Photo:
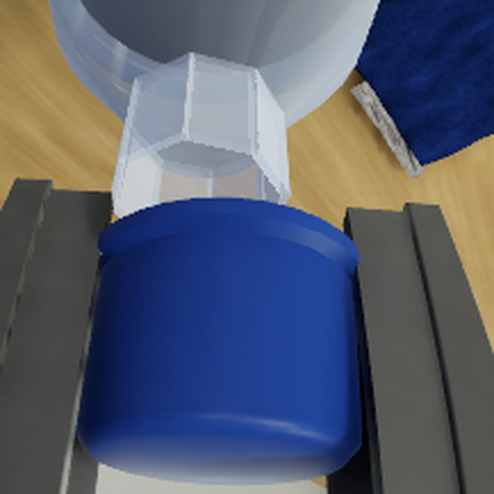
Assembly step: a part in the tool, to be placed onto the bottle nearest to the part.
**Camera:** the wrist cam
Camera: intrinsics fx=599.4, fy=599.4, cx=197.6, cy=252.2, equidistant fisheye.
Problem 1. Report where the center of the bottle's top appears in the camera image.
(196, 201)
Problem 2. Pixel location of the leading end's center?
(225, 279)
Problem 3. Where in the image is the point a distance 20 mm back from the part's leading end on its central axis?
(218, 439)
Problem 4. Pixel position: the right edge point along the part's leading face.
(360, 285)
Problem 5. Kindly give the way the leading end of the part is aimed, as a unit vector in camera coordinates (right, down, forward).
[0.05, -0.86, 0.51]
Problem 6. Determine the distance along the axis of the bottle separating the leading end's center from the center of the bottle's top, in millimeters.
18.9 mm
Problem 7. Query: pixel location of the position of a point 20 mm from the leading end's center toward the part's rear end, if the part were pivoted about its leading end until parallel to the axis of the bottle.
(220, 434)
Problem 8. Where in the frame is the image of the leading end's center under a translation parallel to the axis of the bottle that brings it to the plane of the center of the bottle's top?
(227, 169)
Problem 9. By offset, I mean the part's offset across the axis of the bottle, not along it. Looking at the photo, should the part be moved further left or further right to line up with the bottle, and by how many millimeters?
Further left, 4.3 mm
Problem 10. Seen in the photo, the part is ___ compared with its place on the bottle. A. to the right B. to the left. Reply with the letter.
A
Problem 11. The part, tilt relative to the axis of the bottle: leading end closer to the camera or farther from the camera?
closer
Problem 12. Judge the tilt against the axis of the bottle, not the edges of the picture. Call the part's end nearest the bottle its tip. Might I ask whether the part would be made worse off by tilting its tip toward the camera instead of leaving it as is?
Yes
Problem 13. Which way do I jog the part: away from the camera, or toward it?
away
